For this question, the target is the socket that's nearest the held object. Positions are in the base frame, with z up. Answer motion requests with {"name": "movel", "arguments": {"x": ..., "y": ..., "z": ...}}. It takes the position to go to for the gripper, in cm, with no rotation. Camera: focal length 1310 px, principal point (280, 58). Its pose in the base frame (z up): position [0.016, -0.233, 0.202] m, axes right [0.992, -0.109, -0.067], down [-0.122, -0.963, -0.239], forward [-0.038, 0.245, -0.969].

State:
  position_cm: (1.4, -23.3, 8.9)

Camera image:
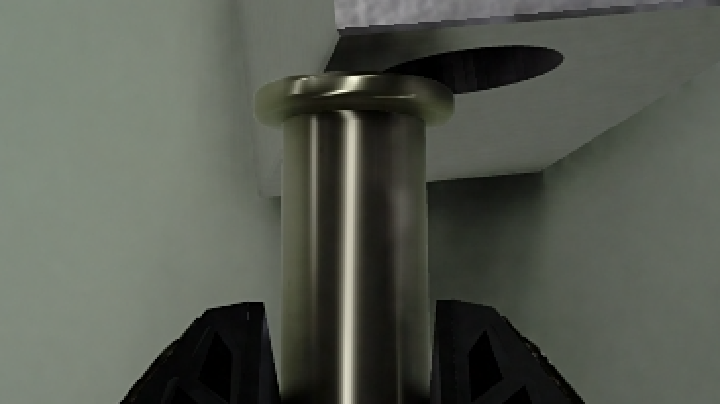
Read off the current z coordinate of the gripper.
8.9
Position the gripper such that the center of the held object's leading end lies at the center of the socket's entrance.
{"name": "movel", "arguments": {"x": 2.5, "y": -23.1, "z": 8.1}}
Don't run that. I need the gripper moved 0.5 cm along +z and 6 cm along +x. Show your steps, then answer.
Now at (1.4, -23.3, 8.9)
Move by (6.0, 0.0, 0.5)
x: 1.4 + 6.0 = 7.4
y: -23.3 + 0.0 = -23.3
z: 8.9 + 0.5 = 9.4
=> {"name": "movel", "arguments": {"x": 7.4, "y": -23.3, "z": 9.4}}
